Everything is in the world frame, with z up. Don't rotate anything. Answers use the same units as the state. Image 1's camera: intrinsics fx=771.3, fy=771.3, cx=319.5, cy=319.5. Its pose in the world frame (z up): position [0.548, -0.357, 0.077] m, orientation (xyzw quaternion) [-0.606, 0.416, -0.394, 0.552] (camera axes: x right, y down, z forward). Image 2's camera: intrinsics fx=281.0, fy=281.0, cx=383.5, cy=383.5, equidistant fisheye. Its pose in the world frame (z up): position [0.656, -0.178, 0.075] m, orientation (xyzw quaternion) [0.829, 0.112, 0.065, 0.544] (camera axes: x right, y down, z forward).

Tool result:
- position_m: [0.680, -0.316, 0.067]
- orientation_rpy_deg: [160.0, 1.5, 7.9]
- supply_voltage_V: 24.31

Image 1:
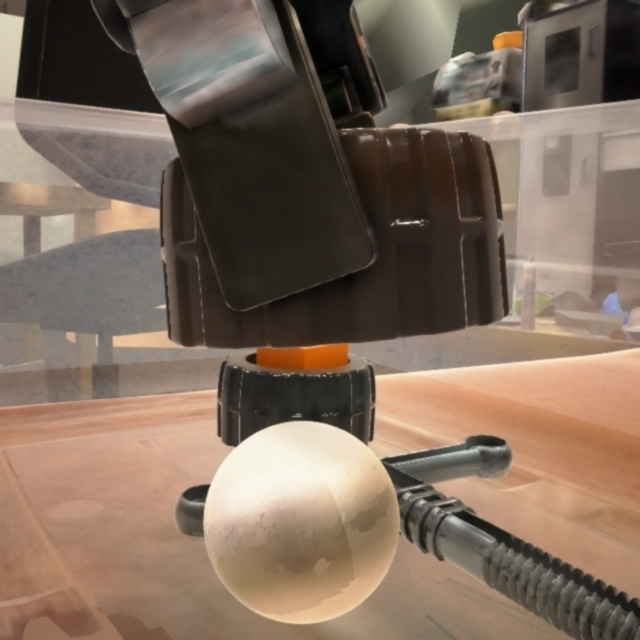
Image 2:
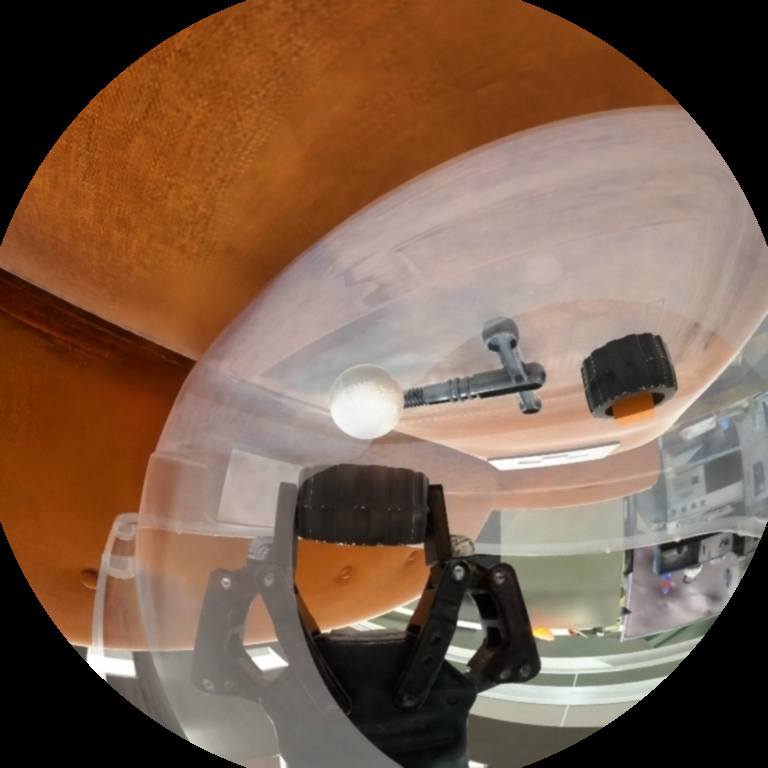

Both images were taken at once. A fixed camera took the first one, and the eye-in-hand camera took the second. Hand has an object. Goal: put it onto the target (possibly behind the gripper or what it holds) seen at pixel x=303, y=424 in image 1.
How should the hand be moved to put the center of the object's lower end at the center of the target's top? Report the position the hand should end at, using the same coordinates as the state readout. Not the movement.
[0.679, -0.310, 0.049]
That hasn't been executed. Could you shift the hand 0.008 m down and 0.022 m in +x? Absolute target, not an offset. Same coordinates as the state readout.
[0.702, -0.316, 0.059]
